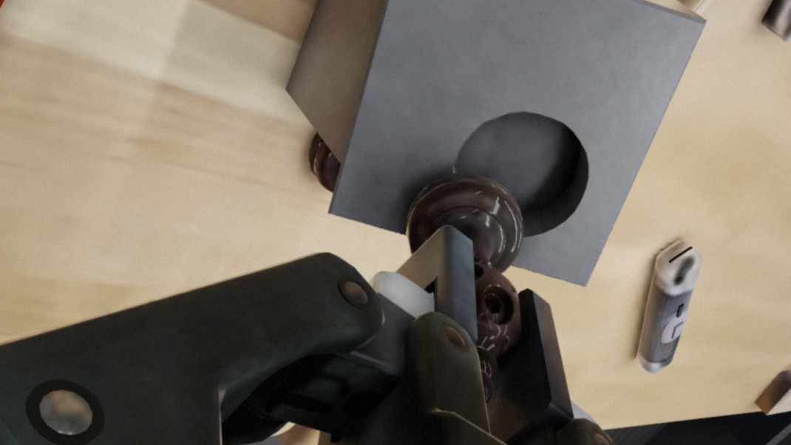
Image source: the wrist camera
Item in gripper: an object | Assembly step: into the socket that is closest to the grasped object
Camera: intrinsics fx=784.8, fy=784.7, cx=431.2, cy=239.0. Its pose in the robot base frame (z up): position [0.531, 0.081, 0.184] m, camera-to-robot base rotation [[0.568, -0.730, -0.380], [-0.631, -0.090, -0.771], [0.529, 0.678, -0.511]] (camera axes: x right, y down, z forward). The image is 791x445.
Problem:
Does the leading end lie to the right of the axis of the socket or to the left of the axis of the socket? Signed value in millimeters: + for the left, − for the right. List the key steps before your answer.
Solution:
Leading end at (464, 223), socket at (520, 177)
Gap along the axis ≈ 3.0 mm
Pushed straight in, it lands at (464, 218)
Its miss has a component of 59.6 px to the left
Scale that way ≈ 4.02 px/mm
Offset = 59.6 / 4.02 = 14.8 mm
Final answer: 14.8
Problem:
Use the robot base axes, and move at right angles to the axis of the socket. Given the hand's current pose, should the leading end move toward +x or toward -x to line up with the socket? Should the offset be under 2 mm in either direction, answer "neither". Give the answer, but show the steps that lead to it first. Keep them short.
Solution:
Move to the right ≈ 14.8 mm, along [0.67, -0.55, 0.50]
Move away from the viewer ≈ -9.6 mm, along [-0.74, -0.50, 0.45]
x: 14.8 × 0.67 + -9.6 × -0.74 = 17.0 mm
Final answer: +x
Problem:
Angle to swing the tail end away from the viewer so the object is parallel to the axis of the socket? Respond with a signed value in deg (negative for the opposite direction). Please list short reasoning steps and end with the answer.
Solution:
If it were straight, the object would be seen about 25° from end-on
It's seen about 26° from end-on
Its tail end leans 26 - 25 = 1° away from the viewer, so its leading end points toward the viewer
Final answer: -1
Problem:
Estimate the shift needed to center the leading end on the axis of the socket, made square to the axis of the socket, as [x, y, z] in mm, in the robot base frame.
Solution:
[17.0, -3.5, 3.1]
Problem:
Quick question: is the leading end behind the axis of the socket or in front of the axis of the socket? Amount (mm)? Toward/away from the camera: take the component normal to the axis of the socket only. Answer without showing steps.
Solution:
behind, 9.6 mm
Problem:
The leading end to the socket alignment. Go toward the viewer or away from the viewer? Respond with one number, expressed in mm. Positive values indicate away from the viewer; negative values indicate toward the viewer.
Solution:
-9.6
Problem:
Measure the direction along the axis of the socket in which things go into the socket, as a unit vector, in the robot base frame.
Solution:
[0.00, -0.67, -0.74]
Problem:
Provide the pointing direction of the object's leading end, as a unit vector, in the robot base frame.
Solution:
[0.01, -0.67, -0.75]
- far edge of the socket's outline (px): (525, 238)
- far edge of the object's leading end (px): (470, 272)
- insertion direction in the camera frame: [0.03, -0.44, 0.90]
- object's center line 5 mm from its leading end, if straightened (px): (464, 232)
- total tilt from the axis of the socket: 1°
